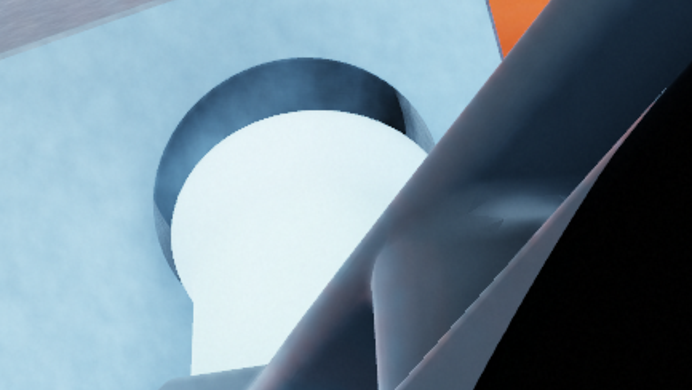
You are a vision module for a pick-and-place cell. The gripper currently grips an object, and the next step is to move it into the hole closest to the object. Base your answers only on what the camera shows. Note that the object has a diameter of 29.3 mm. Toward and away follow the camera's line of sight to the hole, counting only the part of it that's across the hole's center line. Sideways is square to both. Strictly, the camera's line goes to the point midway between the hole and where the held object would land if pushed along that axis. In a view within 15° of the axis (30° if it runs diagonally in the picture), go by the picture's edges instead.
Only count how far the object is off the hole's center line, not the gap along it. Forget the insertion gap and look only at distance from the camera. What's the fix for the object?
Move it toward the camera.
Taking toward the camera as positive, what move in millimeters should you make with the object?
1 mm
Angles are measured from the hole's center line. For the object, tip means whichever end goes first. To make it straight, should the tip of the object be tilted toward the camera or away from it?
The tip should be tilted 9.8° away from the camera.
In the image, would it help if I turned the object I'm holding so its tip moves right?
No
